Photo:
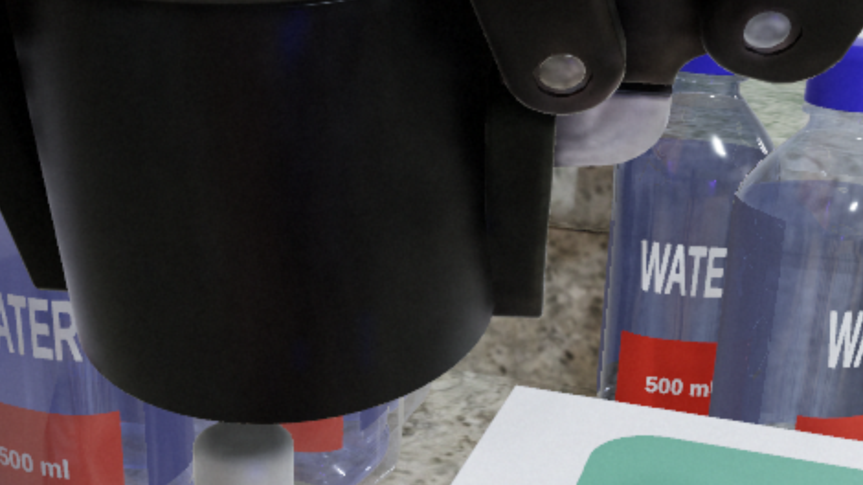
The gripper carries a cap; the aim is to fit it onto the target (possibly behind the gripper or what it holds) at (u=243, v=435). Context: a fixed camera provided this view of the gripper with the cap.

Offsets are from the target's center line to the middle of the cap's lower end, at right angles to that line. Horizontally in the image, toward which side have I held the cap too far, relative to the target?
The right.

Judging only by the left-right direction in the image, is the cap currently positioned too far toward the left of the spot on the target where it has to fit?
No

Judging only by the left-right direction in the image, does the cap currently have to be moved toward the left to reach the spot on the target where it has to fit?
Yes

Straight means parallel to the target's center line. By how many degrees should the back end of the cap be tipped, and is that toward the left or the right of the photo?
4.1°, toward the right.

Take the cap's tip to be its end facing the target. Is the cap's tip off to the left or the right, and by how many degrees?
The right, 4.1°

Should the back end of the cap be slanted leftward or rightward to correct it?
It should be slanted rightward.

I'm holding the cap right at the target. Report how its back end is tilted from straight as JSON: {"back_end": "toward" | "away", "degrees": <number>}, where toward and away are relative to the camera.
{"back_end": "toward", "degrees": 12.8}

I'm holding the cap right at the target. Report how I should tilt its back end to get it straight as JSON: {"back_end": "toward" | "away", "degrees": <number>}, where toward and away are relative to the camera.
{"back_end": "away", "degrees": 12.8}

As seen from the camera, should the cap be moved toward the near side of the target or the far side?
near

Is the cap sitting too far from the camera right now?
Yes

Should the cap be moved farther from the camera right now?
No
